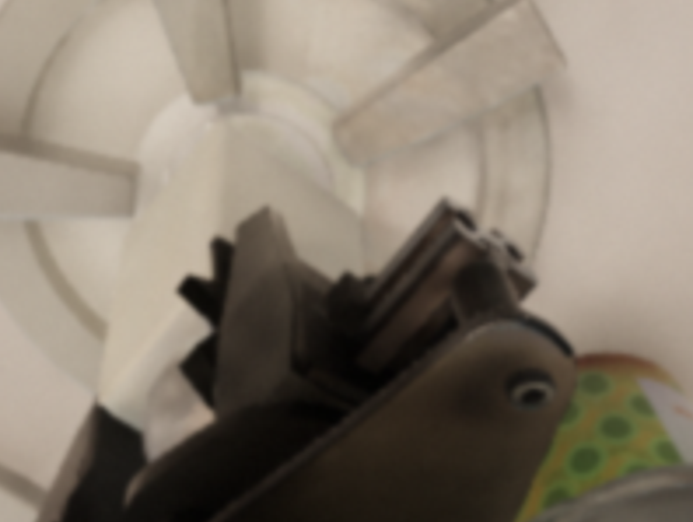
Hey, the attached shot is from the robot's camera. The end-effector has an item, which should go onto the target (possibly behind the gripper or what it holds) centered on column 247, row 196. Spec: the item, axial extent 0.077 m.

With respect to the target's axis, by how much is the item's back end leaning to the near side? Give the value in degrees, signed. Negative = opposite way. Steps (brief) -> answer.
Leading end at (239, 232)
10 mm back along its center line: (238, 255)
If it were straight, that would be at (235, 251)
The difference has a component of 3.0 px to the far side
At about 4.91 px/mm, that's 3.0 / 4.91 = 0.6 mm
Its back end leans asin(0.6 / 10) = 3° that way, so its leading end points to the near side
Final answer: -3
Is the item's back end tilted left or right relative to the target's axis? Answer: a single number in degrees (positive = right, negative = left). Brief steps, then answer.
Leading end at (239, 232)
10 mm back along its center line: (238, 255)
If it were straight, that would be at (235, 251)
The difference has a component of 3.2 px right
At about 5.38 px/mm, that's 3.2 / 5.38 = 0.6 mm
Its back end leans asin(0.6 / 10) = 3° that way, so its leading end points left
Final answer: 3
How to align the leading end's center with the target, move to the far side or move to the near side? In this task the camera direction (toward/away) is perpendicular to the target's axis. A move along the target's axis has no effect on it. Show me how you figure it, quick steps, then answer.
Leading end at (239, 232), target at (247, 196)
Gap along the axis ≈ 14.8 mm
Pushed straight on, it lands at (244, 206)
Its miss has a component of 10.6 px to the far side
Scale that way ≈ 4.47 px/mm
Offset = 10.6 / 4.47 = 2.4 mm
Final answer: Near side
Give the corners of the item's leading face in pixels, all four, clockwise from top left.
(218, 115), (364, 214), (257, 338), (116, 247)
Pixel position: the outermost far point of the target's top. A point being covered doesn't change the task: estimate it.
(232, 274)
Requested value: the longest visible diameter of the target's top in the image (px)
172
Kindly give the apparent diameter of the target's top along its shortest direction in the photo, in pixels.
160
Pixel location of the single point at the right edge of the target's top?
(332, 212)
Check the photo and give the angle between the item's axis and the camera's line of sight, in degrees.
25
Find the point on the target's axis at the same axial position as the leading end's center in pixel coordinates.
(242, 221)
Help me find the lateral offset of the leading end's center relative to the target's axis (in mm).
2.4
